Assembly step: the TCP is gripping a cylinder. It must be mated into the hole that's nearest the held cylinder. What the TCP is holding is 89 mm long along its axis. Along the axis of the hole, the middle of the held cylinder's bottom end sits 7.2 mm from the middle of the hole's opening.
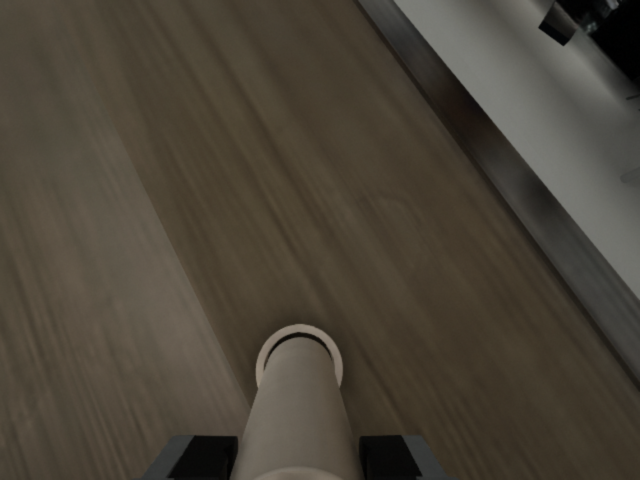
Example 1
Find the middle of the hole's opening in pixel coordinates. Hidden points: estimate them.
(299, 369)
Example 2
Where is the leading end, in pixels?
(299, 370)
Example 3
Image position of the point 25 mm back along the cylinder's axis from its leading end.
(298, 395)
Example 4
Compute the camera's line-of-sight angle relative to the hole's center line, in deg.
7
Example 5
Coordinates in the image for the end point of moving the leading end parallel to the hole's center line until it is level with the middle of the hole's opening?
(299, 368)
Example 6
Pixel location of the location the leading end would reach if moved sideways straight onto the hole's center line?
(299, 371)
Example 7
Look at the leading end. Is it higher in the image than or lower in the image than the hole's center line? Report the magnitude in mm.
0.4 mm higher
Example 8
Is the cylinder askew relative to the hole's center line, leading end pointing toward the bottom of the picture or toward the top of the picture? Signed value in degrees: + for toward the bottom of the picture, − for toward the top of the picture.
-13
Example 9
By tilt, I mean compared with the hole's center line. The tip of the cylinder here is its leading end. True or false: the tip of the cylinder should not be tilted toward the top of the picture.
True
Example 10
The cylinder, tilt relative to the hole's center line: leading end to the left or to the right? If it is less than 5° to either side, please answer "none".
none
